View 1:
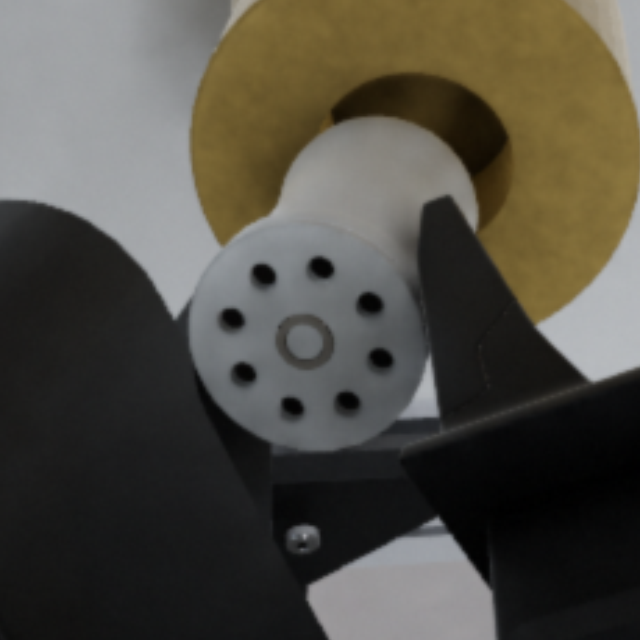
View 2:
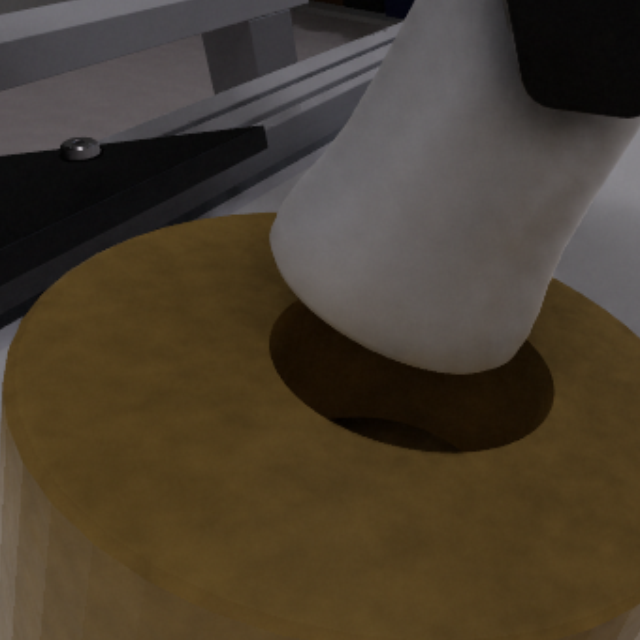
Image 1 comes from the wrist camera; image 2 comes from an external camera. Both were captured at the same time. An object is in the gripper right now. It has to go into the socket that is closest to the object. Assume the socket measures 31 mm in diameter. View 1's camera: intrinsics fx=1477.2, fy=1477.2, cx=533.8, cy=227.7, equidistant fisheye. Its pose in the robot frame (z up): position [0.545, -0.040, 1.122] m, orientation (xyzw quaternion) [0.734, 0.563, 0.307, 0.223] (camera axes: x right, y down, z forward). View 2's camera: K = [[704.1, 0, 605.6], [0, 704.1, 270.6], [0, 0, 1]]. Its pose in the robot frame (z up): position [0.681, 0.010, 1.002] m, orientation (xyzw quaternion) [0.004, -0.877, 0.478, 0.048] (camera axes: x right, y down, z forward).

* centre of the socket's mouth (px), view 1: [413, 165]
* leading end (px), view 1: [381, 209]
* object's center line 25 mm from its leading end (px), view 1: [351, 260]
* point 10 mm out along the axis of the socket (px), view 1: [408, 195]
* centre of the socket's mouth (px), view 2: [422, 356]
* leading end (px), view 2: [399, 291]
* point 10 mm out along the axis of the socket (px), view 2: [446, 279]
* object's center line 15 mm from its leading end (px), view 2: [462, 184]
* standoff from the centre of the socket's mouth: 3.7 mm
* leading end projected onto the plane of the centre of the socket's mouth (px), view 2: [391, 318]
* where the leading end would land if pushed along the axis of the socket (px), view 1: [383, 197]
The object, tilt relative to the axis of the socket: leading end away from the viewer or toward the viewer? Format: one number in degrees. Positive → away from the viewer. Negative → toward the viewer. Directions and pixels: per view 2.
-1.2
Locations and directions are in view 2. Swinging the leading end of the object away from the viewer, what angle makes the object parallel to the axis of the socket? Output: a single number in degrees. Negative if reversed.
+1.2
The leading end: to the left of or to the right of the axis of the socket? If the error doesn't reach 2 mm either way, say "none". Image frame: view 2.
left
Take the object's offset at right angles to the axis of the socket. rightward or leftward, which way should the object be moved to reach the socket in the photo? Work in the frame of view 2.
rightward
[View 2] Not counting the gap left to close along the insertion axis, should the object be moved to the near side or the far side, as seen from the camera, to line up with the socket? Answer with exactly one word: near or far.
near
